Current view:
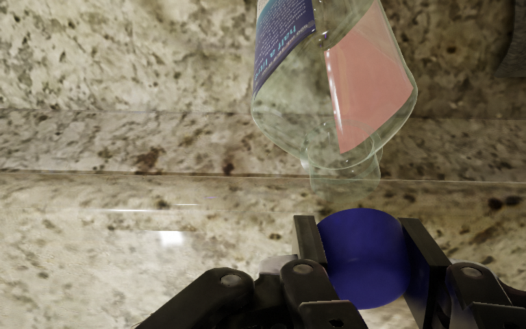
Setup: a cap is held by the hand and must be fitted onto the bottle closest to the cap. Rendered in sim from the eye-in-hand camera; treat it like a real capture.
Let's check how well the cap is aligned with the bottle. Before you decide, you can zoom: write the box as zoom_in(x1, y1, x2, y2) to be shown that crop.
zoom_in(220, 99, 450, 329)
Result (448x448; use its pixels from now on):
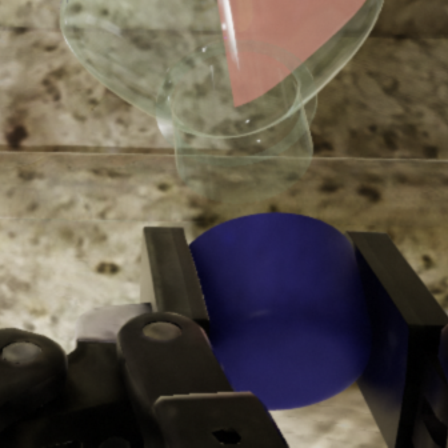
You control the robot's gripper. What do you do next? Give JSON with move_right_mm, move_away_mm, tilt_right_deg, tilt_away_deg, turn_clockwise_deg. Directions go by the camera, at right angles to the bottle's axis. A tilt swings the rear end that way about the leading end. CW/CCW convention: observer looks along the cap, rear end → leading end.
{"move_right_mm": -0.3, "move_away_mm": -8.0, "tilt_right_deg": 0, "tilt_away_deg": -1, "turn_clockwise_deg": 0}
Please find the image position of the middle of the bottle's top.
(243, 156)
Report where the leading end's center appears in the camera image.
(264, 271)
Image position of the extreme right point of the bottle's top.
(313, 145)
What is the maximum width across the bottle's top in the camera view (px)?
139 px
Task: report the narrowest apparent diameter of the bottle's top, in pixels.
99 px
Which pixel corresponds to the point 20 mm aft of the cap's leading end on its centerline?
(280, 370)
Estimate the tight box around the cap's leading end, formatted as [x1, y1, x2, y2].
[175, 210, 355, 324]
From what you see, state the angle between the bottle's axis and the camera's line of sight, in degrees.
44 degrees
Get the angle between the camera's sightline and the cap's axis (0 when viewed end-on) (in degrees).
52 degrees
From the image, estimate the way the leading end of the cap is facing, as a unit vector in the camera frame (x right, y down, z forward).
[0.01, -0.68, 0.73]
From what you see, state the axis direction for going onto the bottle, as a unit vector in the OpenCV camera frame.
[0.01, -0.66, 0.75]
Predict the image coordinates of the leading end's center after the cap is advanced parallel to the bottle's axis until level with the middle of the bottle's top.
(250, 185)
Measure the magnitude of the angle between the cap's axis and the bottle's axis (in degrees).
1 degree
